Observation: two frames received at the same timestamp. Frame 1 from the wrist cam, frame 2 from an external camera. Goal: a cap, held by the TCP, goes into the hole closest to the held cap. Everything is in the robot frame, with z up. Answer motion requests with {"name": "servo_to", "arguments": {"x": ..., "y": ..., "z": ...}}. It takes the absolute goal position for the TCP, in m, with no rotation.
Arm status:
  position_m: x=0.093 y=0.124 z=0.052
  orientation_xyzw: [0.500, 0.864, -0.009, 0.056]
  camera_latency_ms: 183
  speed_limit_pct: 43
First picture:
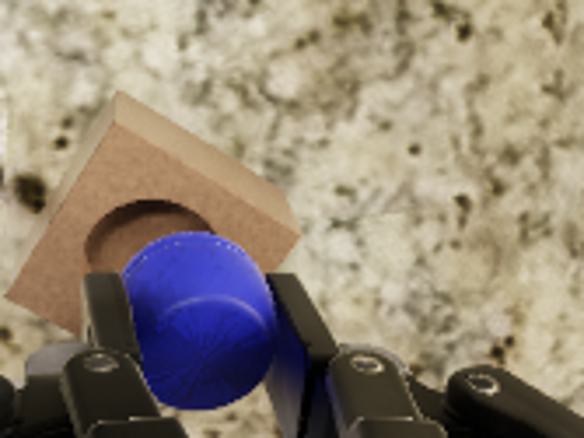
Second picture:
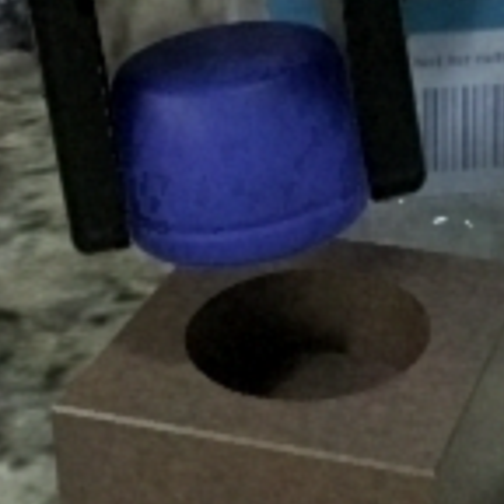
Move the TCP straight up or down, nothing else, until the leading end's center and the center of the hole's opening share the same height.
{"name": "servo_to", "arguments": {"x": 0.093, "y": 0.124, "z": 0.034}}

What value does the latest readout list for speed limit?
43%
